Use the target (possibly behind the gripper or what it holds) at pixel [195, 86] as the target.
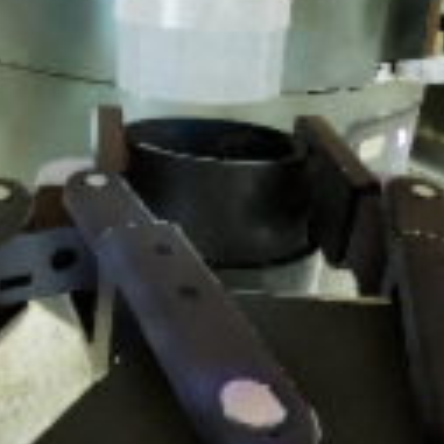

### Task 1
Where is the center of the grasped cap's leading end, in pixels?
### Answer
(214, 135)

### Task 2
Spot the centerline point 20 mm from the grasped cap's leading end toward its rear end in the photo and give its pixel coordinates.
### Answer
(208, 213)

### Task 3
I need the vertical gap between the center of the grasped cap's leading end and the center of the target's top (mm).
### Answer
10.1

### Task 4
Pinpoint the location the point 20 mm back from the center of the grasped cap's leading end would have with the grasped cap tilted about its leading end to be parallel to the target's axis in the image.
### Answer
(208, 212)

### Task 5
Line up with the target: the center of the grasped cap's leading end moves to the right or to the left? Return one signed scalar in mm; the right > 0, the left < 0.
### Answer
-5.4

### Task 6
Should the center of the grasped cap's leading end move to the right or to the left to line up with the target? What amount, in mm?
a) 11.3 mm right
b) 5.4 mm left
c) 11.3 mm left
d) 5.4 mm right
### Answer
b

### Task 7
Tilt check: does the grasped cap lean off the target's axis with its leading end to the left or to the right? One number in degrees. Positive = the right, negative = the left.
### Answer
0

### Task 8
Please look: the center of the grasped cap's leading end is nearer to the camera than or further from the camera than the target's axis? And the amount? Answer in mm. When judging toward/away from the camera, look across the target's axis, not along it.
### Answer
Hard to tell from this view: probably between 24.0 mm nearer and 4.0 mm nearer. A closer look or another angle would help.

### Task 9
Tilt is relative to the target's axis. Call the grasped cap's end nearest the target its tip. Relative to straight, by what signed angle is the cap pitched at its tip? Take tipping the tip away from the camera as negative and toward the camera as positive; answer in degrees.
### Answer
-3°

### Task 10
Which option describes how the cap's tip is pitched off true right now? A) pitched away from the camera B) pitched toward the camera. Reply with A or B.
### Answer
A
